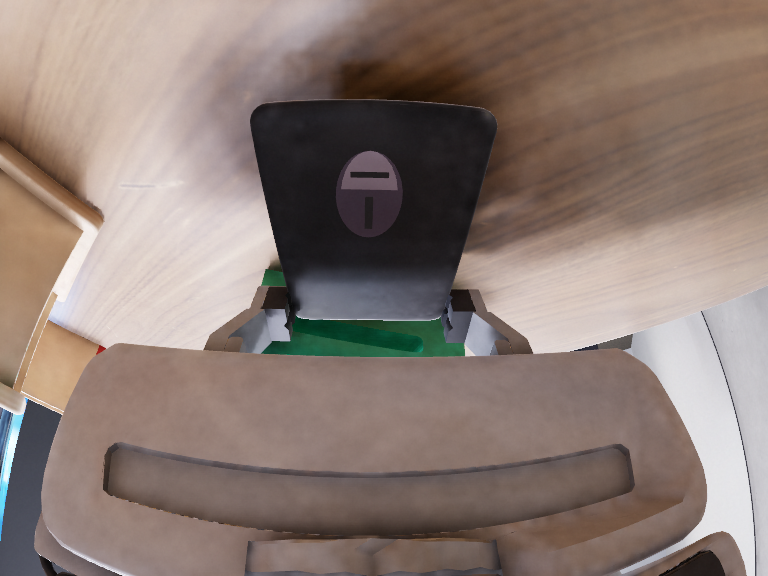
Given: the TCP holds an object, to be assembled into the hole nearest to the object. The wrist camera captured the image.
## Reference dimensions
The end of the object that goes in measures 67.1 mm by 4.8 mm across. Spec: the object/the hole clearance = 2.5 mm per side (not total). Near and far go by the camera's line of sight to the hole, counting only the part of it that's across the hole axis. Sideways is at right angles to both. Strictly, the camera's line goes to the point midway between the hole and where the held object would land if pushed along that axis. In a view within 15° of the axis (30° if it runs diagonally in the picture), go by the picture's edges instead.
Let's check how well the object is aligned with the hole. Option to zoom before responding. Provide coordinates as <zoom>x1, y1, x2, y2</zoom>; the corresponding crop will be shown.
<zoom>190, 10, 580, 400</zoom>
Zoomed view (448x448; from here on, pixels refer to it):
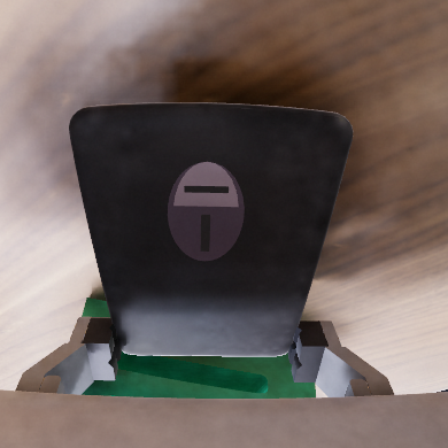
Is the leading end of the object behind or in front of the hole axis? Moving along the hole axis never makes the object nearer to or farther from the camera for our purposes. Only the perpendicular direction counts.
in front
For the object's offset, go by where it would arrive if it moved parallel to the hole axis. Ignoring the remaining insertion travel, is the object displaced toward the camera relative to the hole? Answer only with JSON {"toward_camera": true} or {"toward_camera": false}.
{"toward_camera": true}
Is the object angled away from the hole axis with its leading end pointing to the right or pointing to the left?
right
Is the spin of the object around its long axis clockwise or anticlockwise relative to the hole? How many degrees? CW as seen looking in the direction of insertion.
2.9 deg anticlockwise
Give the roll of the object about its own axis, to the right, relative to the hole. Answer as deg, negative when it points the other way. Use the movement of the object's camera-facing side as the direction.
2.9
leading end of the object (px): (205, 353)
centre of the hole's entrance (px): (192, 372)
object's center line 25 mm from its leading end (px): (205, 314)
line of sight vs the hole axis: 28.5 deg
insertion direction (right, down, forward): [-0.30, 0.52, 0.80]
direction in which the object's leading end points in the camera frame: [-0.05, 0.61, 0.79]
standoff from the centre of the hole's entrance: 21.6 mm
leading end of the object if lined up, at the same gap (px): (205, 349)
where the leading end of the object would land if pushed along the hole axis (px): (192, 375)
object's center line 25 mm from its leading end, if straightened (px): (224, 320)
